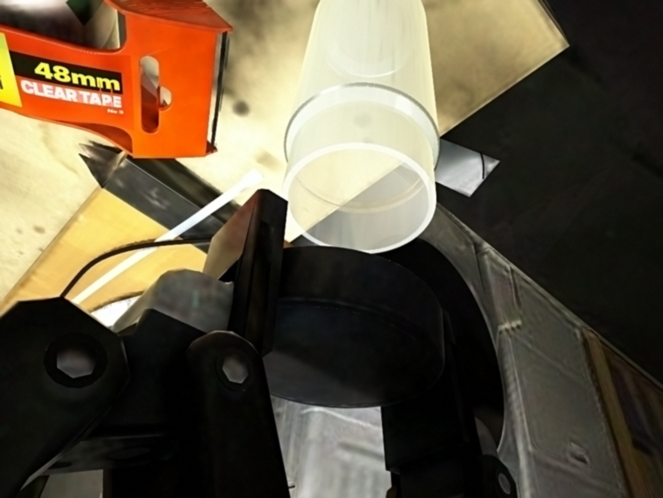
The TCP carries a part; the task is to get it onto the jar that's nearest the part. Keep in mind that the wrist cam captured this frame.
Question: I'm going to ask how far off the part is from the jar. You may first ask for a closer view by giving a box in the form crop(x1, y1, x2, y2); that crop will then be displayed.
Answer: crop(190, 70, 540, 420)
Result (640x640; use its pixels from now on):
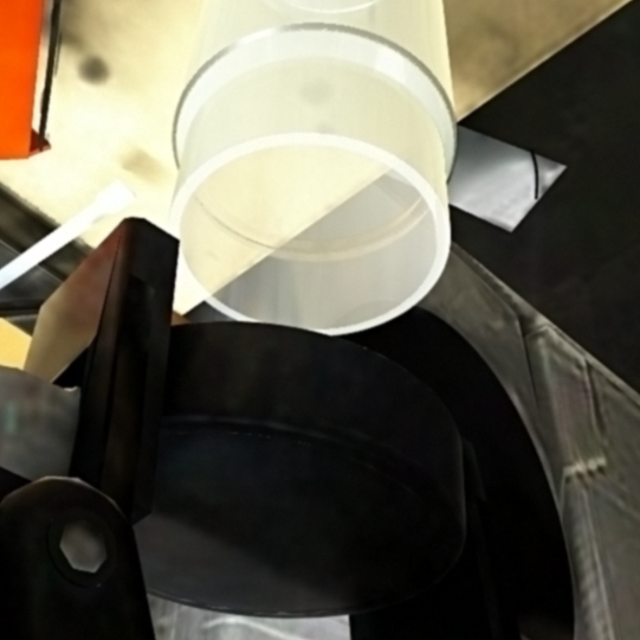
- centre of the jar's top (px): (306, 247)
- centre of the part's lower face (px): (256, 449)
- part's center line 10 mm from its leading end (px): (247, 521)
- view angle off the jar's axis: 45°
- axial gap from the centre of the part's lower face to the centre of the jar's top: 30.9 mm
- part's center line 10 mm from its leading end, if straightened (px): (249, 521)
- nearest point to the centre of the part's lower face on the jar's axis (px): (294, 427)
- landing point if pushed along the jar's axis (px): (274, 273)
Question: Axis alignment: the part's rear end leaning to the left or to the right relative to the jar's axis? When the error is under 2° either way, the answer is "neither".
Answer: neither
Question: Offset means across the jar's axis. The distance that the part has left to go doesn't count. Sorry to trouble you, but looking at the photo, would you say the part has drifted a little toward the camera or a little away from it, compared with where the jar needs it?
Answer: away
